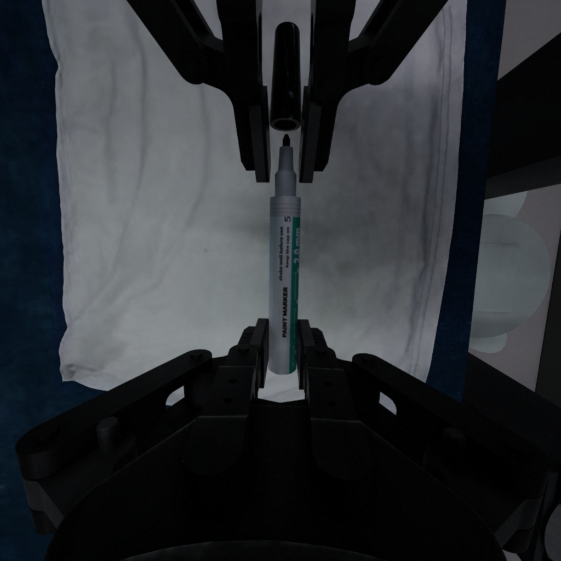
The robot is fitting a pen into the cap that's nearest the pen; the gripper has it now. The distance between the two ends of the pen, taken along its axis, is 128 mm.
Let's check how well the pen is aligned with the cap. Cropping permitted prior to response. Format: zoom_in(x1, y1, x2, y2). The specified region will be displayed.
zoom_in(240, 90, 340, 190)
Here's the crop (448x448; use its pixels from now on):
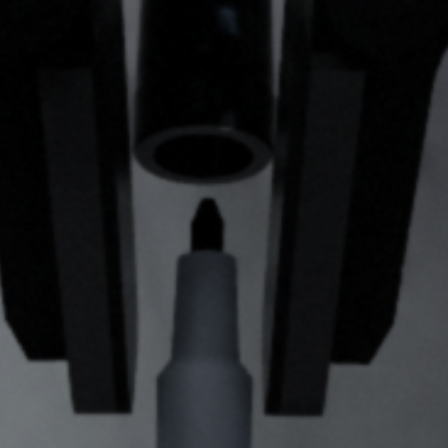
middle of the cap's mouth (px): (203, 156)
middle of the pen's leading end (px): (207, 199)
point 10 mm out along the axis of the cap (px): (201, 249)
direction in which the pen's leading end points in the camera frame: [0.02, -0.99, -0.15]
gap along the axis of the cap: 5.3 mm
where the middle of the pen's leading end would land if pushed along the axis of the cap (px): (209, 150)
